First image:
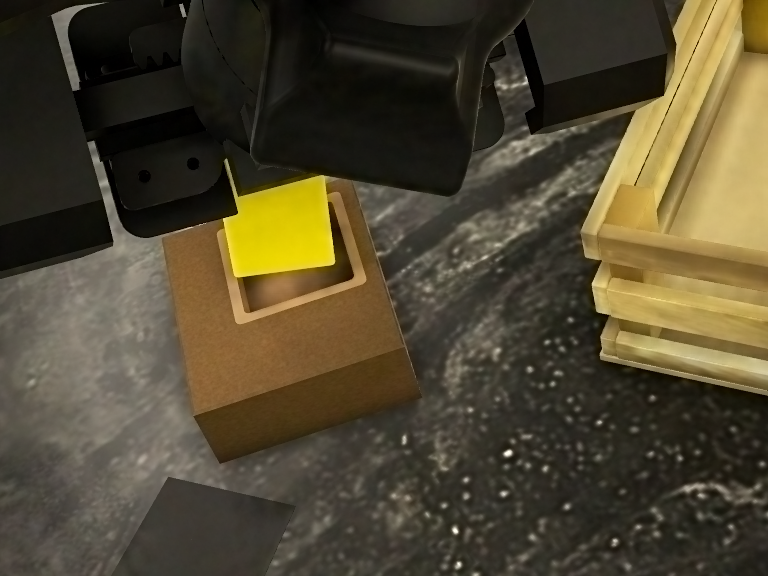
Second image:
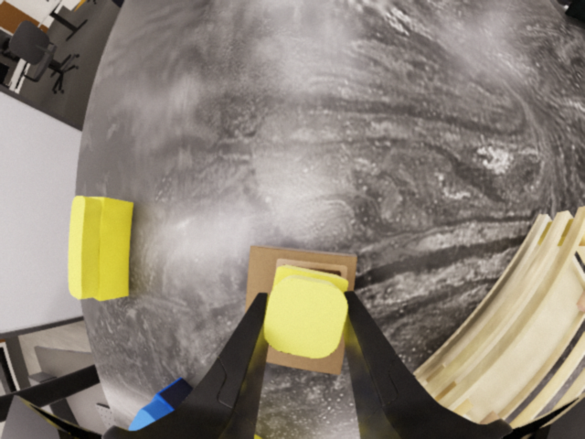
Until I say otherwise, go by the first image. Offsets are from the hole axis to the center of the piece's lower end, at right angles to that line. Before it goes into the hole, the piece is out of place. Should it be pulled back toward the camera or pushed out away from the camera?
Pulled back

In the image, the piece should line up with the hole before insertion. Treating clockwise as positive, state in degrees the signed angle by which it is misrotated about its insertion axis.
+6°

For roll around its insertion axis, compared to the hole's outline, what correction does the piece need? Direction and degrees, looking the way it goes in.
Counterclockwise 6°

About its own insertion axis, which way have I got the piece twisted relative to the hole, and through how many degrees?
Clockwise, through 6 degrees.

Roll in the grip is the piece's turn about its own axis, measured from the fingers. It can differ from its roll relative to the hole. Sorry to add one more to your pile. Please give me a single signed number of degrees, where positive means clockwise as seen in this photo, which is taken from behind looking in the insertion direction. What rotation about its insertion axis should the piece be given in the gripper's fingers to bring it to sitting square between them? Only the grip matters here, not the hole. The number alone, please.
-13

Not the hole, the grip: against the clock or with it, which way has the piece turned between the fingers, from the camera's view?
with

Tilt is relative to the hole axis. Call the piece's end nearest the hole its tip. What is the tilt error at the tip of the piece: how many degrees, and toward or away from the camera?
4° toward the camera

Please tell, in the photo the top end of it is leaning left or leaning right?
right

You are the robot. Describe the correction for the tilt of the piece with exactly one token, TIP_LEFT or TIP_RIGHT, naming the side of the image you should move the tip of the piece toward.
TIP_RIGHT
